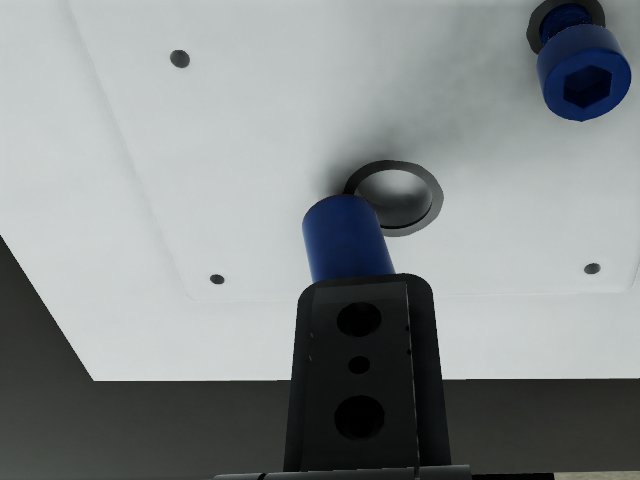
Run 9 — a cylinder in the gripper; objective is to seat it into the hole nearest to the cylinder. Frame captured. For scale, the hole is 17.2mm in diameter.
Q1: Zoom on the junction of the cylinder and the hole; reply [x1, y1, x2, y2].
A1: [180, 60, 530, 410]
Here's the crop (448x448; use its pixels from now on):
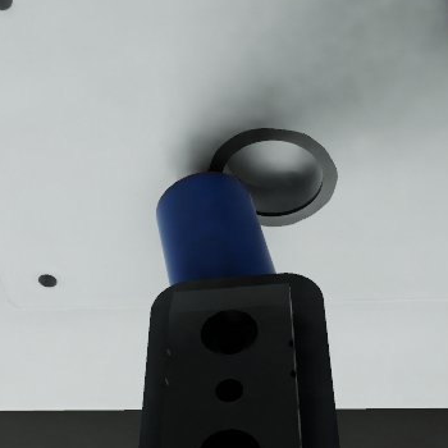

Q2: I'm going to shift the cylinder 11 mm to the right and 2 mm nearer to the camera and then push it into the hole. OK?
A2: No. Tilt the cylinder's rear end 13° to the left and 2° further from the camera, pivoting on its leading end. Then make that move, and push it straight in.

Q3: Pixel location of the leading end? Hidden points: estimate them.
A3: (203, 208)

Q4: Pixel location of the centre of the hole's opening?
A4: (272, 180)

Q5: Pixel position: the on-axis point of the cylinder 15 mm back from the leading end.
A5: (220, 270)

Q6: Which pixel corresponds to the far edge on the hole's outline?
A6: (269, 216)

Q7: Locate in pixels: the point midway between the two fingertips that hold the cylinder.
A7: (248, 388)

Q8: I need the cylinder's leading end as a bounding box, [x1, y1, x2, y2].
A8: [155, 169, 250, 243]

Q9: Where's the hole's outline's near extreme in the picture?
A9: (275, 140)

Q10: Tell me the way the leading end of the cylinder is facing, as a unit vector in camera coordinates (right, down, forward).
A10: [-0.15, -0.66, 0.73]

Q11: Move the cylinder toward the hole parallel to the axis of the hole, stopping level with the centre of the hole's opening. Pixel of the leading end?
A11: (205, 185)
